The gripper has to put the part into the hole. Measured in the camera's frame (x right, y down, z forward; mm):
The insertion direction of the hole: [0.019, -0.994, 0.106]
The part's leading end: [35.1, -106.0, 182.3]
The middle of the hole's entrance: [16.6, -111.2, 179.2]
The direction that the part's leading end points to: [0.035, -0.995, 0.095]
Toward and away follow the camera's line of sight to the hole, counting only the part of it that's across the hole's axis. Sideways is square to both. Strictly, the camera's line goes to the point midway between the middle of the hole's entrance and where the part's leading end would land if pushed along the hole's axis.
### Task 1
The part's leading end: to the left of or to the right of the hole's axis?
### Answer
Right
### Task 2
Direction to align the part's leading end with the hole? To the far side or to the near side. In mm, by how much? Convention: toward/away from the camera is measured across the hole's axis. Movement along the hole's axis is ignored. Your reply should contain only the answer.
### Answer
Near side, 6.2 mm
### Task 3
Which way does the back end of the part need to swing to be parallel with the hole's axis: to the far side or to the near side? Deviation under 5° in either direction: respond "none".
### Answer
none
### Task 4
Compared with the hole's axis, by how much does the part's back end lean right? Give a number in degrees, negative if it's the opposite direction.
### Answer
-1.0
